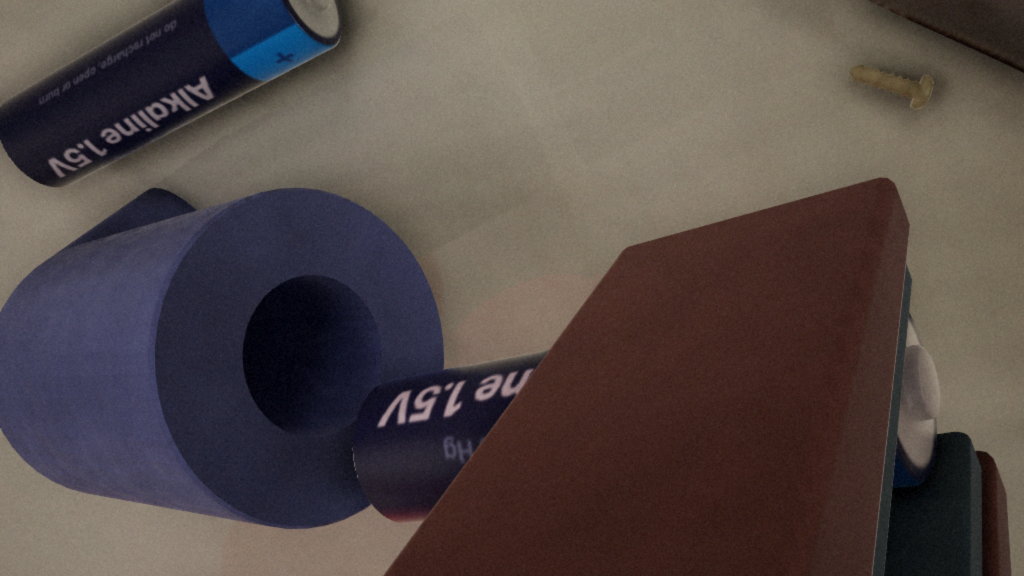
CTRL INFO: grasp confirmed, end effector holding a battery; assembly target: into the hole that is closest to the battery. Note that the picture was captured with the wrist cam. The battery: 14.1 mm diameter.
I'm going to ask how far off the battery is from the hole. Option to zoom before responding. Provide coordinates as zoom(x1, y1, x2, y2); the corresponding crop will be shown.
zoom(20, 66, 530, 576)
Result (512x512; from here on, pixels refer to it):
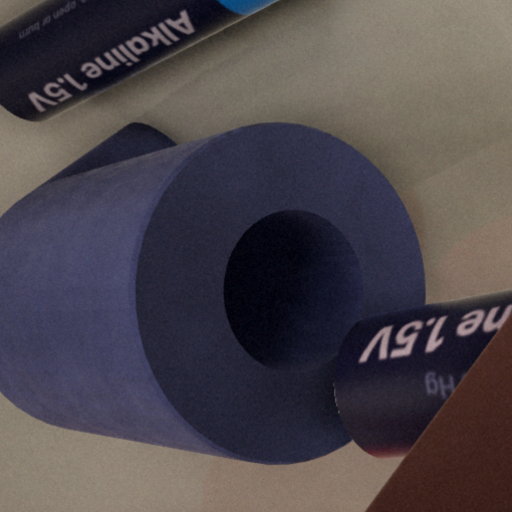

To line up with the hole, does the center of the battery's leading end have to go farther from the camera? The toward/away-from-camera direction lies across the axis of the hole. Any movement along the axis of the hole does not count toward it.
no

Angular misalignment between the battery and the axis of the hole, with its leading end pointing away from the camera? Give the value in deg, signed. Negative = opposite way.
-9

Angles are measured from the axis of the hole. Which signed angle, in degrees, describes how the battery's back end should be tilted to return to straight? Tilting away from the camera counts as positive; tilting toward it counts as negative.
-9°

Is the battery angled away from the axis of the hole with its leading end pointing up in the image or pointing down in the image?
down
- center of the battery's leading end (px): (382, 386)
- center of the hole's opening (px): (297, 290)
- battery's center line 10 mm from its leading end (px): (461, 375)
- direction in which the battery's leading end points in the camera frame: [-0.80, 0.19, 0.57]
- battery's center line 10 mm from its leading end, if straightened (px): (449, 390)
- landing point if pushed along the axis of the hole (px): (335, 383)
